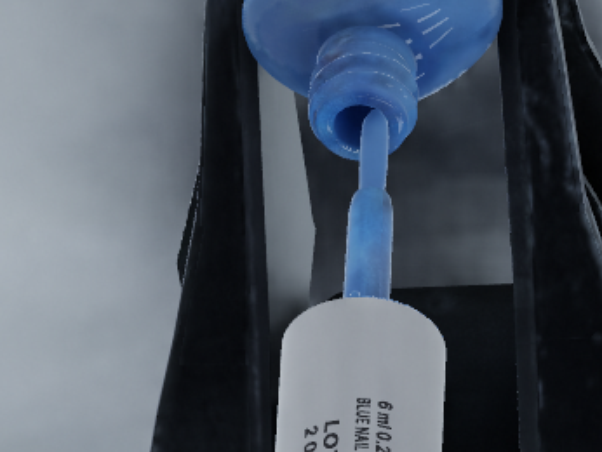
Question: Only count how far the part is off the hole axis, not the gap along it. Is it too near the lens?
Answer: Yes
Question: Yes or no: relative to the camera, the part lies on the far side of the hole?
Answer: No
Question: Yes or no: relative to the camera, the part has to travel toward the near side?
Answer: No
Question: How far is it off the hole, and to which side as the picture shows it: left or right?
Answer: 1.6 mm to the right
